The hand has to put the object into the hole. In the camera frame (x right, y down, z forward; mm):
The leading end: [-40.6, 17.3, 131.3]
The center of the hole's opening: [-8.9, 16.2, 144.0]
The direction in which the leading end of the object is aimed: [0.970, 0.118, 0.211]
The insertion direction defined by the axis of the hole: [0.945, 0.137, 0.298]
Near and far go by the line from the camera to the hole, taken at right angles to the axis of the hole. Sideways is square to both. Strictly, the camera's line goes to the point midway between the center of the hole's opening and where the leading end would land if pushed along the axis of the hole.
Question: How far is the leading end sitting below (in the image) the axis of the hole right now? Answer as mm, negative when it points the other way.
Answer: 6
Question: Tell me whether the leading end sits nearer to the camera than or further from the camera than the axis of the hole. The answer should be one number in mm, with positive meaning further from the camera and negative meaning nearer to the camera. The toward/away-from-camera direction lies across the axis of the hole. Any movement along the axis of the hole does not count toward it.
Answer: -2
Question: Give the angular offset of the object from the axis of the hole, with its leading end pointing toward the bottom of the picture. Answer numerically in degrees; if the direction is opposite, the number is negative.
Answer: -1
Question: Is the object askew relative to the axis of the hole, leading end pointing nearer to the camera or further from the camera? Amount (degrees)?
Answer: 5 degrees nearer
